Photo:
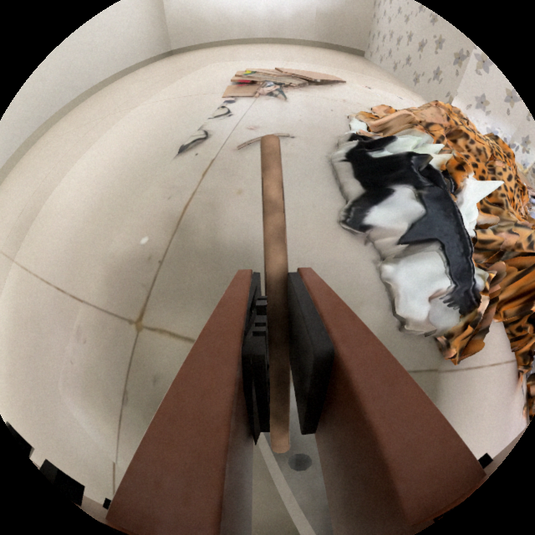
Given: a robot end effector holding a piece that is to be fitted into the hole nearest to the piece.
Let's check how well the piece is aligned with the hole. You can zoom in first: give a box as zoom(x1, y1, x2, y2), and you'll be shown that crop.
zoom(220, 370, 330, 480)
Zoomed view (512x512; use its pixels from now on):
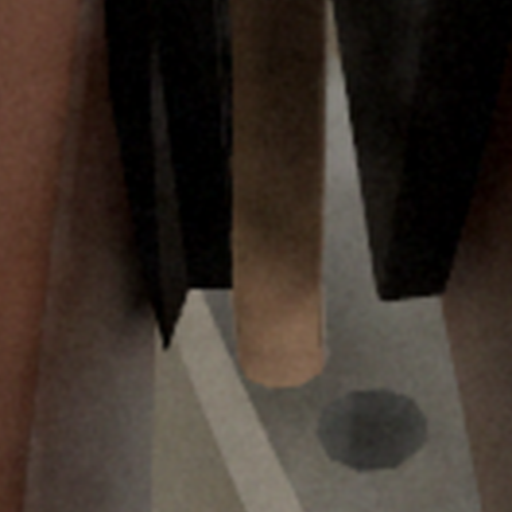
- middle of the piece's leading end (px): (282, 359)
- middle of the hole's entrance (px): (372, 429)
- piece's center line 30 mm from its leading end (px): (275, 56)
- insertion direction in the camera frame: [0.03, 1.00, 0.07]
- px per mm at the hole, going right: 12.2
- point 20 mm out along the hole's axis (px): (388, 287)
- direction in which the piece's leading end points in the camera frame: [0.04, 0.99, -0.09]
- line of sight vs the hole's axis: 33.0°
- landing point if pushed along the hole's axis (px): (282, 398)
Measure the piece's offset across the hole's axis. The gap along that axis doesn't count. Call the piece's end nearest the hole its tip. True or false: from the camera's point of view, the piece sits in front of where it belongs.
False
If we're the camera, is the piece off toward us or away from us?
away from us
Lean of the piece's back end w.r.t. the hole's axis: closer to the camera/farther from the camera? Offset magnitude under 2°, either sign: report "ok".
farther
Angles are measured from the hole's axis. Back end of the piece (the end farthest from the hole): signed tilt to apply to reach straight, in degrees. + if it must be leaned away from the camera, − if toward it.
-9.2°
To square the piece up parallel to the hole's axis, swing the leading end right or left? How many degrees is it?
left, 1.7°
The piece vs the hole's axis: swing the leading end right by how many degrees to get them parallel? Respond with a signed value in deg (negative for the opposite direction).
-1.7
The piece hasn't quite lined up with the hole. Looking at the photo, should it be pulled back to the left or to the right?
It should be pulled back to the right.
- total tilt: 9.3°
